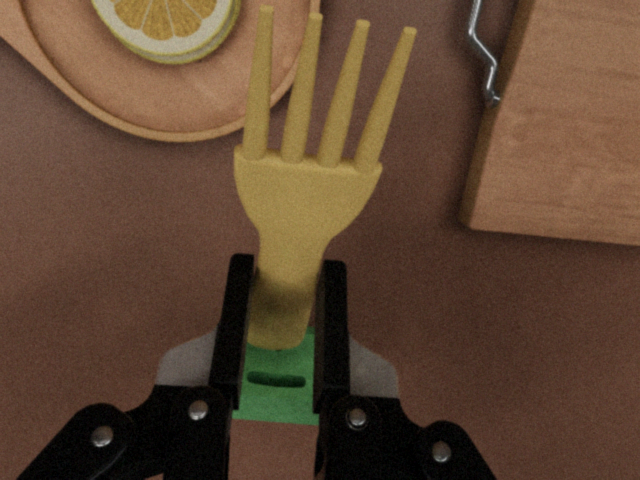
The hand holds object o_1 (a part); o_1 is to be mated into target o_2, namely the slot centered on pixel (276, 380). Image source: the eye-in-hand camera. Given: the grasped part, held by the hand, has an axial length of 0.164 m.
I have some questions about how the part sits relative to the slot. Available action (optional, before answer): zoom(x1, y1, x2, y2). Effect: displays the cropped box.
zoom(150, 180, 410, 440)
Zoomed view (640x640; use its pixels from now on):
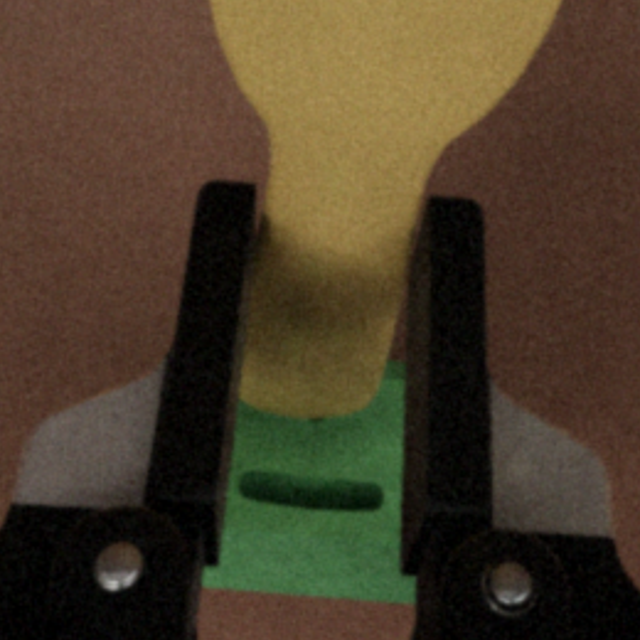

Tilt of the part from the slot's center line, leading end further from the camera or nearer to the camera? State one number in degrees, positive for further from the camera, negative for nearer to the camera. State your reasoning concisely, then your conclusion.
Leading end at (300, 409)
50 mm back along its center line: (320, 318)
If it were straight, that would be at (348, 261)
The difference has a component of 59.0 px nearer to the camera
At about 5.96 px/mm, that's 59.0 / 5.96 = 9.9 mm
Its back end leans asin(9.9 / 50) = 11° that way, so its leading end points further from the camera
Answer: 11

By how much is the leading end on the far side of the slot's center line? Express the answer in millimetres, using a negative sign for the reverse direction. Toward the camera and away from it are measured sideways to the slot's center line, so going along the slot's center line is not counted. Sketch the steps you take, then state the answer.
Leading end at (300, 409), slot at (311, 492)
Gap along the axis ≈ 2.2 mm
Pushed straight in, it lands at (298, 414)
Its miss has a component of 69.3 px further from the camera
Scale that way ≈ 5.35 px/mm
Offset = 69.3 / 5.35 = 13.0 mm
Answer: 13.0

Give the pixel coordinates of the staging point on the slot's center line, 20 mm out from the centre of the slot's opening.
(330, 446)
